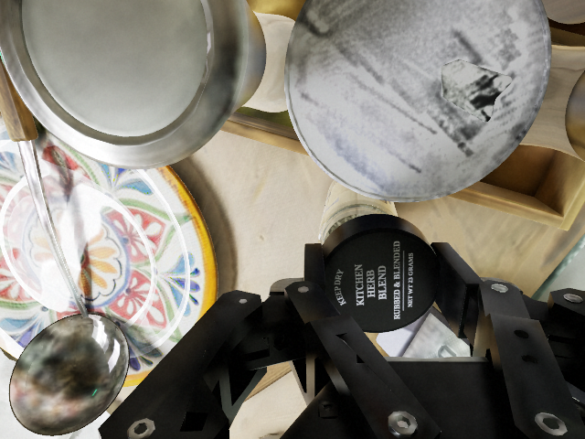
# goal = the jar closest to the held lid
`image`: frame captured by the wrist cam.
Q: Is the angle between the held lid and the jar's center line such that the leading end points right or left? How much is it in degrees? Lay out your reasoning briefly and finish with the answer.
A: Leading end at (373, 266)
10 mm back along its center line: (378, 278)
If it were straight, that would be at (374, 277)
The difference has a component of 3.0 px right
At about 2.53 px/mm, that's 3.0 / 2.53 = 1.2 mm
Its rear end leans asin(1.2 / 10) = 7° that way, so its leading end points left
Final answer: left, 7 deg

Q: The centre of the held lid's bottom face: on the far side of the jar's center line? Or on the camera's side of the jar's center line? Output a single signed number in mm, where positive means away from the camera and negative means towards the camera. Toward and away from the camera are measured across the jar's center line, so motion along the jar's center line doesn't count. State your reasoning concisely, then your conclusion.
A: Leading end at (373, 266), jar at (360, 249)
Gap along the axis ≈ 38.8 mm
Pushed straight on, it lands at (370, 233)
Its miss has a component of 16.1 px towards the camera
Scale that way ≈ 1.77 px/mm
Offset = 16.1 / 1.77 = 9.1 mm
Final answer: -9.1
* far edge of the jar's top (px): (362, 287)
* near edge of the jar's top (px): (357, 210)
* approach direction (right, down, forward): [0.15, -0.33, 0.93]
